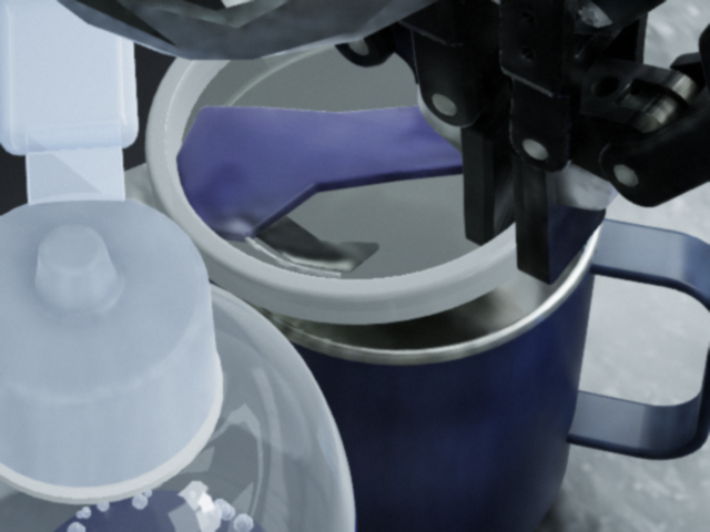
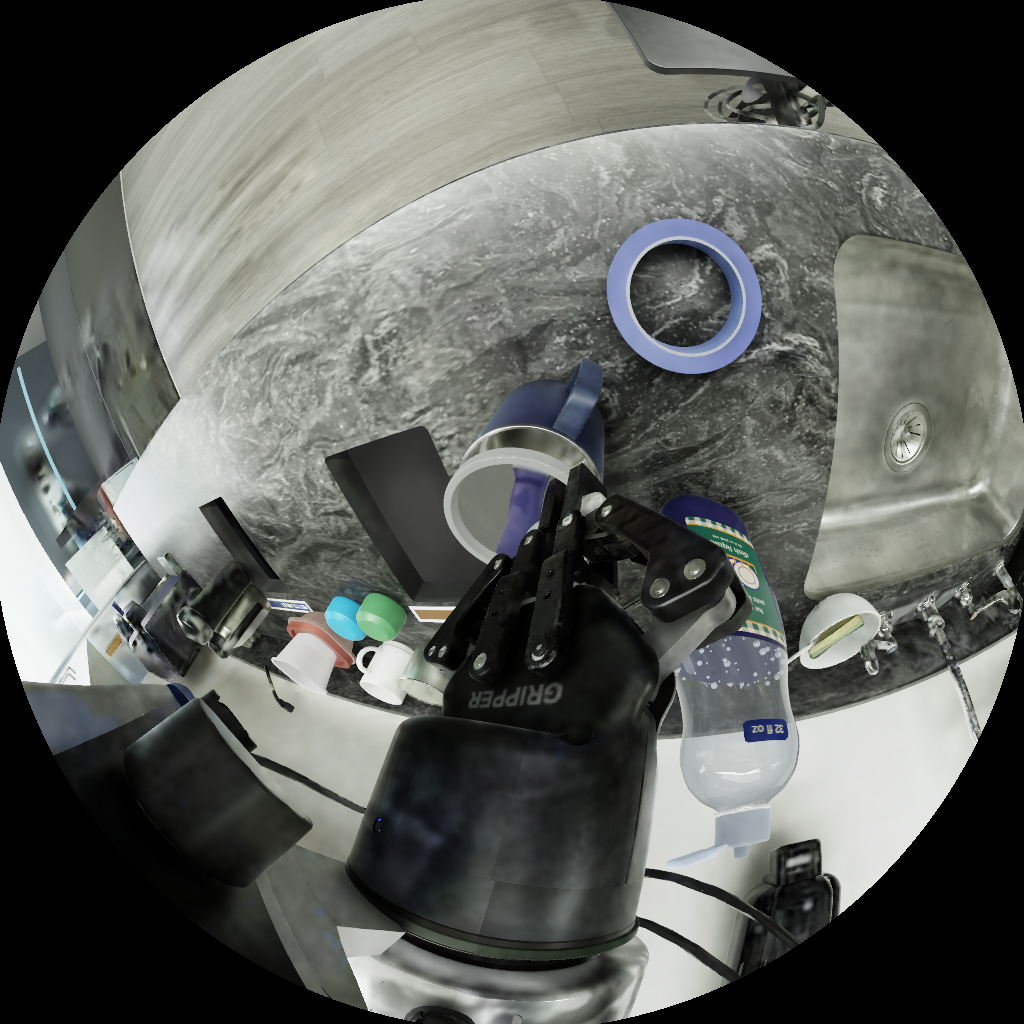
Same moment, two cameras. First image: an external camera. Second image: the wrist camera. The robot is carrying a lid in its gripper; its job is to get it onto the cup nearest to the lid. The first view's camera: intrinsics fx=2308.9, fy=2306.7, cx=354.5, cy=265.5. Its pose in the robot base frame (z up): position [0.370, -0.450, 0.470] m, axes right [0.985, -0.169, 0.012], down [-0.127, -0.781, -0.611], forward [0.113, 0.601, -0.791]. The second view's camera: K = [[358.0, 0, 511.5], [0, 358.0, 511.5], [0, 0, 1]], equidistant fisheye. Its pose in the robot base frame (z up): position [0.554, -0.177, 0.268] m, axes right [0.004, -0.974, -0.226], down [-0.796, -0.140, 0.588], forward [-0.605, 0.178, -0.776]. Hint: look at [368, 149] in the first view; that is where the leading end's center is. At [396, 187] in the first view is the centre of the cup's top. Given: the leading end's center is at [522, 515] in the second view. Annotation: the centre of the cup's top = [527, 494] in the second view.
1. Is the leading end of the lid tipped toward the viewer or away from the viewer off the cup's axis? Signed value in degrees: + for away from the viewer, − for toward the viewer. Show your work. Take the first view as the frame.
If it were straight, the lid would be seen about 41° from end-on
It's seen about 41° from end-on
Its back end leans 41 - 41 = 0°
=> 0

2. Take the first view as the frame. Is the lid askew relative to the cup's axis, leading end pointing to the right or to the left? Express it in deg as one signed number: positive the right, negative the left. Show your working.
Leading end at [368, 149]
10 mm back along its center line: [364, 117]
If it were straight, that would be at [368, 117]
The difference has a component of 4.1 px to the left
At about 4.96 px/mm, that's 4.1 / 4.96 = 0.8 mm
Its back end leans asin(0.8 / 10) = 5° that way, so its leading end points to the right
=> 5

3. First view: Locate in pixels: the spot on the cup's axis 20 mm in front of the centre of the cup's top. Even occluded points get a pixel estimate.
[399, 124]

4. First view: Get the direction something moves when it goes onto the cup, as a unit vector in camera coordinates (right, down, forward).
[-0.01, 0.61, 0.79]

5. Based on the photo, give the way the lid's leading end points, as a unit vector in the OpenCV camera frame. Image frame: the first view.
[0.07, 0.62, 0.78]

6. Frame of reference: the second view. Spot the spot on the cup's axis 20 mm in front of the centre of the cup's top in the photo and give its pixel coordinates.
[520, 514]

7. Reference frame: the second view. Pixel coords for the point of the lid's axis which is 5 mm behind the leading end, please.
[520, 521]

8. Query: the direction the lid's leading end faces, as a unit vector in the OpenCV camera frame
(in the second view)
[0.25, -0.65, 0.72]

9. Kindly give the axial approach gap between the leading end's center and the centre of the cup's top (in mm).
12.4 mm

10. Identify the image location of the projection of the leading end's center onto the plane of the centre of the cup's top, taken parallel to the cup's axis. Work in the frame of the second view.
[526, 503]

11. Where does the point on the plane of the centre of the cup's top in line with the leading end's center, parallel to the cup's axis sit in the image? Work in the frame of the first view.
[367, 188]
